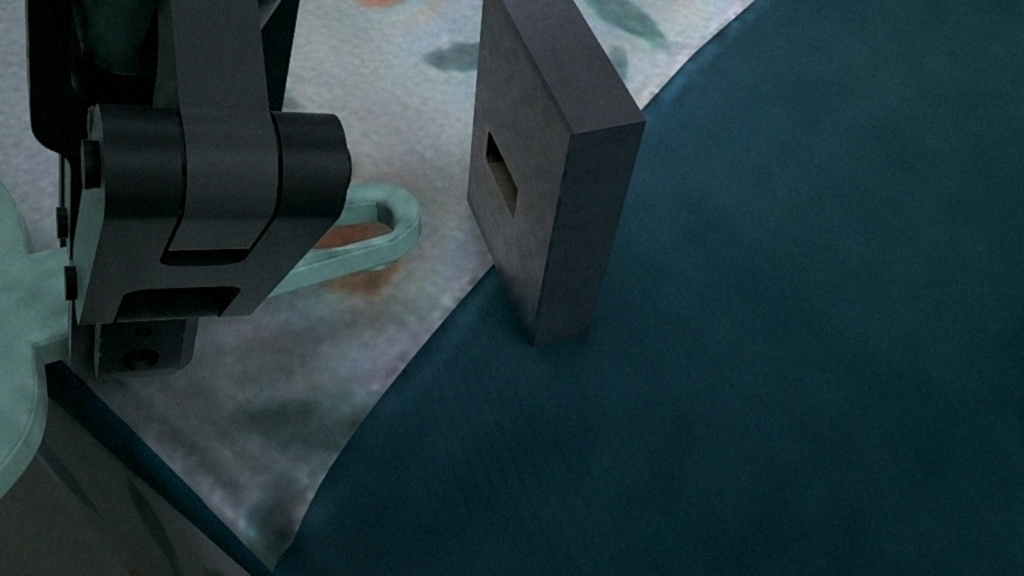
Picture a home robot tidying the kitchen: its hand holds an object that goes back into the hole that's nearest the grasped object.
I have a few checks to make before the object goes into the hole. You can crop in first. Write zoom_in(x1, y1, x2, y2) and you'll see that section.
zoom_in(310, 30, 620, 340)
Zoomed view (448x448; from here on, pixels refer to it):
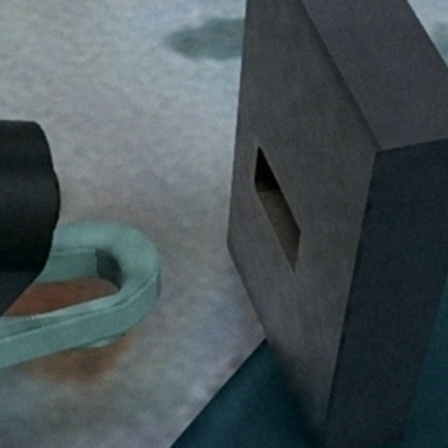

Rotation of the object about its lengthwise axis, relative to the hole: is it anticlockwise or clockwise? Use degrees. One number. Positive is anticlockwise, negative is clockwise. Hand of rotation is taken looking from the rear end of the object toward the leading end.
+1

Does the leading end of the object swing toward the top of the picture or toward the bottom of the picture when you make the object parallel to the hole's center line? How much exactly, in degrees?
Down, 1°

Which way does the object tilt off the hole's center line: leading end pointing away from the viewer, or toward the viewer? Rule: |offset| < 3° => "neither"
neither

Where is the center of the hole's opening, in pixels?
[276, 207]

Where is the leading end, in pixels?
[158, 263]

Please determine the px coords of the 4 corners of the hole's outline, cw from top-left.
[258, 140], [300, 230], [294, 274], [253, 185]

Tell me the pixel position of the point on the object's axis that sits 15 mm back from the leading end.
[61, 286]

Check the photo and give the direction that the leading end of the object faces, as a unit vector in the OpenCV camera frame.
[0.94, -0.24, 0.26]

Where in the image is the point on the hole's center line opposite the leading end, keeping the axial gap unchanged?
[152, 231]

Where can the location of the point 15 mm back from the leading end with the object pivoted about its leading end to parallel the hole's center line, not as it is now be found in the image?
[61, 283]

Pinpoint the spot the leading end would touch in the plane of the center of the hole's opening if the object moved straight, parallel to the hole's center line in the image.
[281, 239]
